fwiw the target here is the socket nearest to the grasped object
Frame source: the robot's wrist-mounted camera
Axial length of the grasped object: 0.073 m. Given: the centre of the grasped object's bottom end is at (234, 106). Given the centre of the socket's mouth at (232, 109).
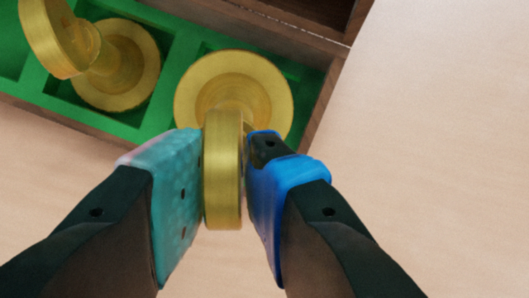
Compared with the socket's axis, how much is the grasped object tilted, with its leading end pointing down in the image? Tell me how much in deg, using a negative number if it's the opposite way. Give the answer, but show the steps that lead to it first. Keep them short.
Leading end at (234, 106)
50 mm back along its center line: (226, 155)
If it were straight, that would be at (213, 85)
The difference has a component of 69.1 px down in the image
At about 4.09 px/mm, that's 69.1 / 4.09 = 16.9 mm
Its back end leans asin(16.9 / 50) = 20° that way, so its leading end points up in the image
Answer: -20

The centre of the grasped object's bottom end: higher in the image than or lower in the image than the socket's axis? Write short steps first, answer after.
Leading end at (234, 106), socket at (232, 109)
Gap along the axis ≈ 29.5 mm
Pushed straight in, it lands at (241, 113)
Its miss has a component of 4.4 px down in the image
Scale that way ≈ 2.48 px/mm
Offset = 4.4 / 2.48 = 1.8 mm
Answer: Lower

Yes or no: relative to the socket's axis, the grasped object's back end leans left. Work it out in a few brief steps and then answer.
Leading end at (234, 106)
50 mm back along its center line: (226, 155)
If it were straight, that would be at (213, 85)
The difference has a component of 11.4 px right
At about 4.07 px/mm, that's 11.4 / 4.07 = 2.8 mm
Its back end leans asin(2.8 / 50) = 3° that way, so its leading end points left
Answer: No

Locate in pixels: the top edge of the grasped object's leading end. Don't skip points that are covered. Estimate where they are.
(233, 47)

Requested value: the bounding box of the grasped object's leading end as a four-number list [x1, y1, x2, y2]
[176, 47, 292, 160]

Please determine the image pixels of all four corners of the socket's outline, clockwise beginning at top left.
(201, 40), (301, 78), (262, 179), (163, 140)

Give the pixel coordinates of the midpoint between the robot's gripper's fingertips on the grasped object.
(225, 146)

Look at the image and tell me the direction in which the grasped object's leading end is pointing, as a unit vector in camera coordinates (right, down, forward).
[-0.02, -0.33, 0.95]

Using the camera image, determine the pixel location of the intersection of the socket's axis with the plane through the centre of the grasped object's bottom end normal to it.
(223, 101)
